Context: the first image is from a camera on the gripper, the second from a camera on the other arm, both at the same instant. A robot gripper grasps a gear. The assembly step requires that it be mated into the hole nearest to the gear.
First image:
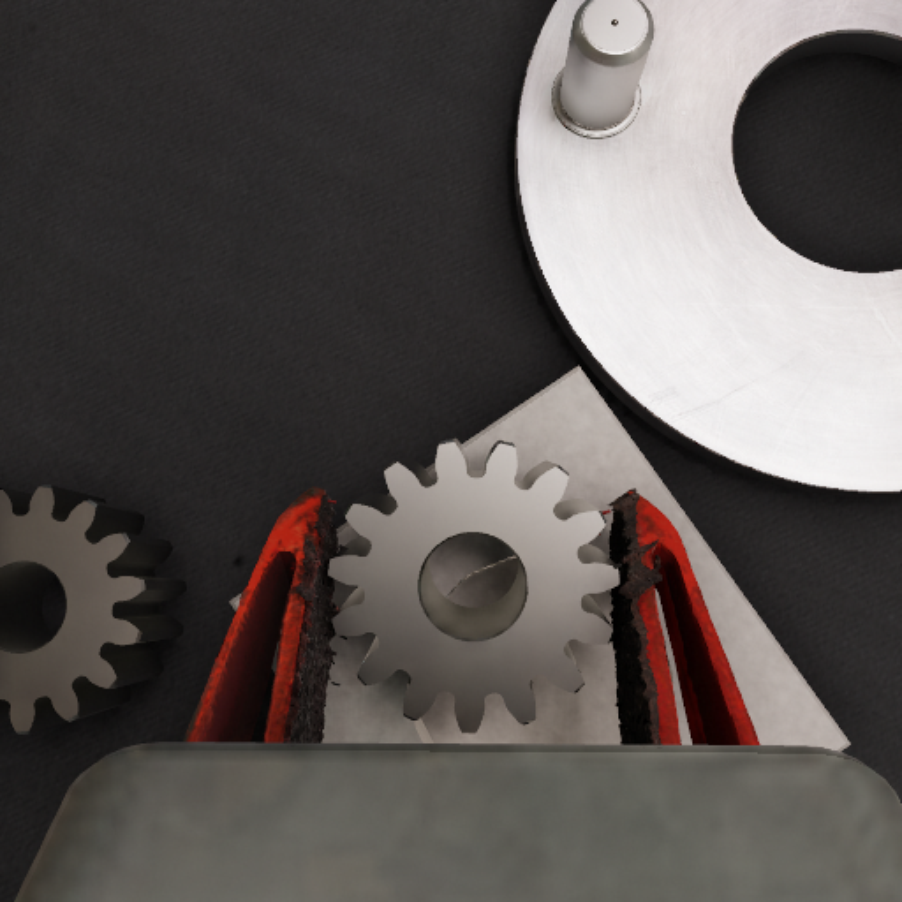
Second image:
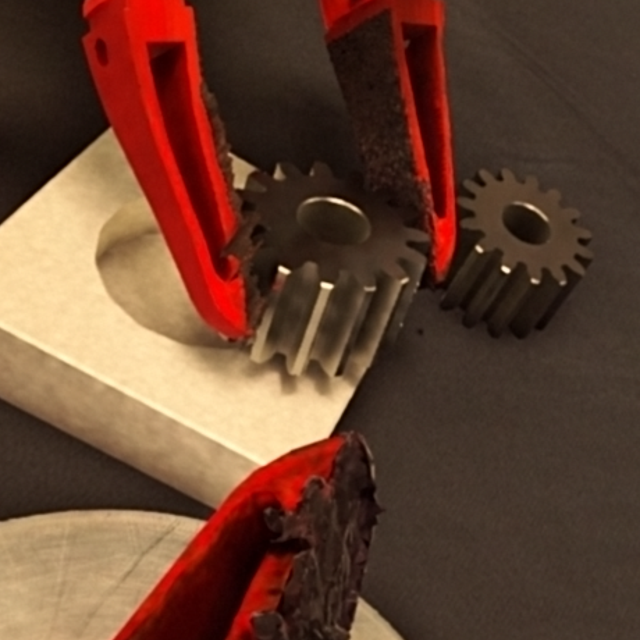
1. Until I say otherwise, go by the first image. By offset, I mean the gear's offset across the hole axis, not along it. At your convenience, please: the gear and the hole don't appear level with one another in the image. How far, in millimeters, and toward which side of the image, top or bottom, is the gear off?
Toward the top, 20.8 mm

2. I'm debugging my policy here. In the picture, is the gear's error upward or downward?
Upward

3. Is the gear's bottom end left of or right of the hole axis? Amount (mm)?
Left, 11.5 mm

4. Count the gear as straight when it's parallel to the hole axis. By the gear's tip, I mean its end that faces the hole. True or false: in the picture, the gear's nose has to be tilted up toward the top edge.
False

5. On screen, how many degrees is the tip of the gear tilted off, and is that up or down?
10°, up

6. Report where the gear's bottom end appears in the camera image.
(473, 562)

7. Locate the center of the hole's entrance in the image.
(541, 685)

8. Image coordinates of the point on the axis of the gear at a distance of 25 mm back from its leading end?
(472, 586)

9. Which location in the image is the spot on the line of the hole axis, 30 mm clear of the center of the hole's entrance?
(556, 706)

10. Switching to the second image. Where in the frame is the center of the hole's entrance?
(203, 266)

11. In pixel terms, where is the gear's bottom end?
(303, 309)

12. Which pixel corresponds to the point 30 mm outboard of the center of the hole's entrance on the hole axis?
(245, 175)

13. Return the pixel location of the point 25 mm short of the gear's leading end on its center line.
(333, 222)

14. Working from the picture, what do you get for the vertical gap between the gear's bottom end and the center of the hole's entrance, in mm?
5.7 mm

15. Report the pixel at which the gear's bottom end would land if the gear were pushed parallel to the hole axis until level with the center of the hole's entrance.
(294, 324)

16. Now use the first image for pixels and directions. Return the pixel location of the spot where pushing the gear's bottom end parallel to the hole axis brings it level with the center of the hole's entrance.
(473, 563)
